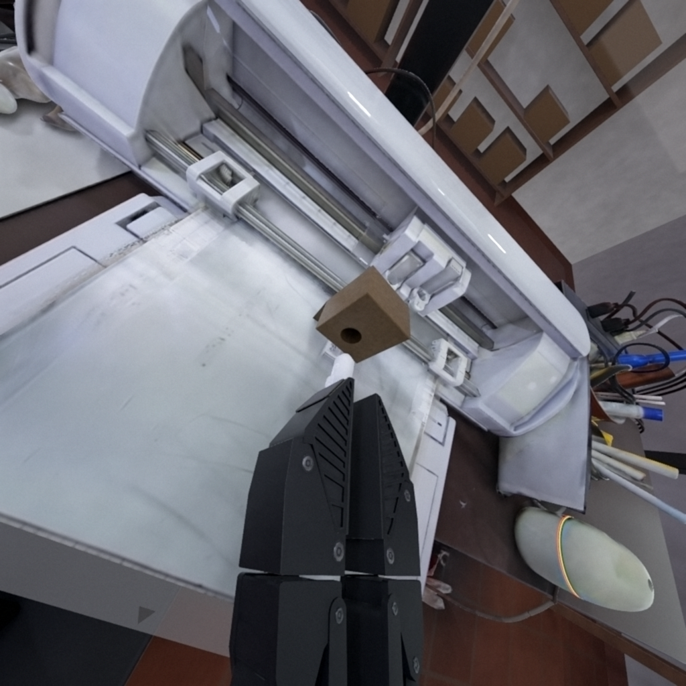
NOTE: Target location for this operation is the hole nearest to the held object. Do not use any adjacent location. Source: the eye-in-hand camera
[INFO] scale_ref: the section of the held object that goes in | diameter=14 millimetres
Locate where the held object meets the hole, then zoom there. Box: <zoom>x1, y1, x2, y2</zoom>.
<zoom>290, 310, 390, 410</zoom>
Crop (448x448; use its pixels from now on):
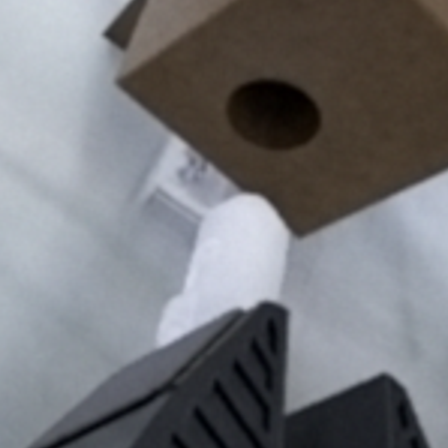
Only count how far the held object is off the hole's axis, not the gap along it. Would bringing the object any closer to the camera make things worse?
No
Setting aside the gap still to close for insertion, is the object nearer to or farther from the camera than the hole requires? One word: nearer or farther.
farther
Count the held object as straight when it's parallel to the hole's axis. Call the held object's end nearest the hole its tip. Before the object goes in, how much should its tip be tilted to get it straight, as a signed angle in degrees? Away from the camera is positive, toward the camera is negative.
+8°
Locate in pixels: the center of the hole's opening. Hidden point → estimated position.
(273, 115)
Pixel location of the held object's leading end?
(251, 204)
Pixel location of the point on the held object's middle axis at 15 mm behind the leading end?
(233, 286)
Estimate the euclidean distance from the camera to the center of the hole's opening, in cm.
16.3 cm
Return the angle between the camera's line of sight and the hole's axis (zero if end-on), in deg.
44°
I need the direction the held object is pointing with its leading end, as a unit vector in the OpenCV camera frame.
[0.19, -0.79, 0.59]
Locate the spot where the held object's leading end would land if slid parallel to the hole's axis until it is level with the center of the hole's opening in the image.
(266, 141)
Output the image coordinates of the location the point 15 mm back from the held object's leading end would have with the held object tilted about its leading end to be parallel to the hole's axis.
(233, 278)
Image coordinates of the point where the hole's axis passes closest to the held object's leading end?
(257, 179)
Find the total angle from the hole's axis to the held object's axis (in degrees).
8°
